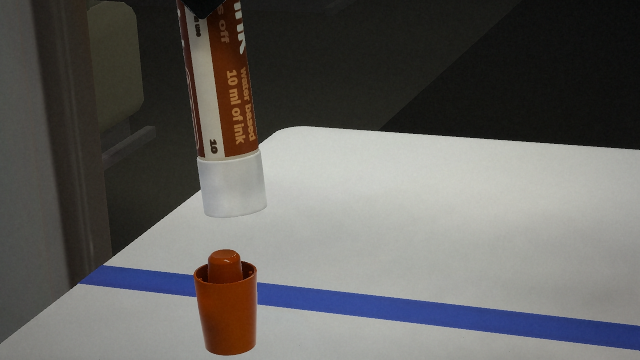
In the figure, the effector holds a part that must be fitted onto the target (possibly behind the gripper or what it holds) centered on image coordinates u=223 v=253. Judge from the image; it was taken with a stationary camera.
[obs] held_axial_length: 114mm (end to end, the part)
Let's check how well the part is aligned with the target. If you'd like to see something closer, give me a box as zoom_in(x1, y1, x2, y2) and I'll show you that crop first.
zoom_in(160, 90, 360, 290)
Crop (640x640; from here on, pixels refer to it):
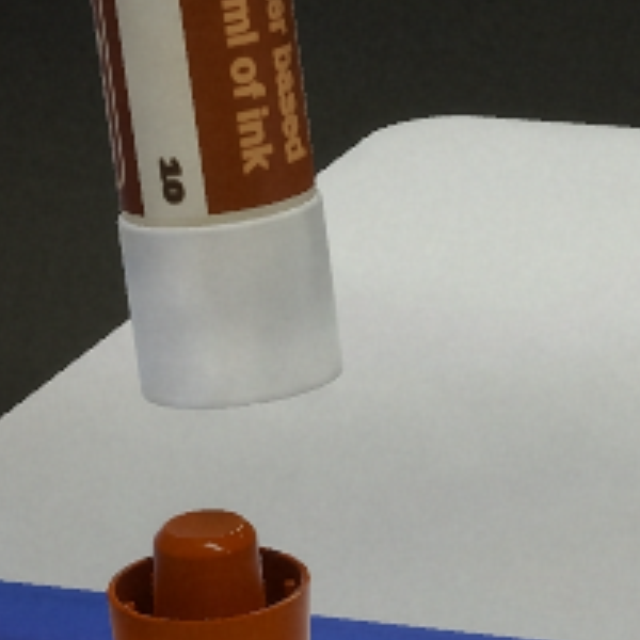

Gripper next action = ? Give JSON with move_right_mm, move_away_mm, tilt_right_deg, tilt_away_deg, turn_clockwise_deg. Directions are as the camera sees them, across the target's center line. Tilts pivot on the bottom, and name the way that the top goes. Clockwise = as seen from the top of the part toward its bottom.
{"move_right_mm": -4.4, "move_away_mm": -3.9, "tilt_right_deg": 3, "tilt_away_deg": -6, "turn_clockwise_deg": 0}

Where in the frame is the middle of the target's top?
(203, 524)

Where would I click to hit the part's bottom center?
(243, 382)

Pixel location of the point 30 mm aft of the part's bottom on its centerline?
(198, 49)

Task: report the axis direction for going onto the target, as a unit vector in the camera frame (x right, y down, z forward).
[0.05, 0.94, 0.33]

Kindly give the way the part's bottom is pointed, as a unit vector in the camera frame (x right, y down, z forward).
[0.12, 0.97, 0.23]

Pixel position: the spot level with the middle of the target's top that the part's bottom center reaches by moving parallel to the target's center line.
(252, 504)
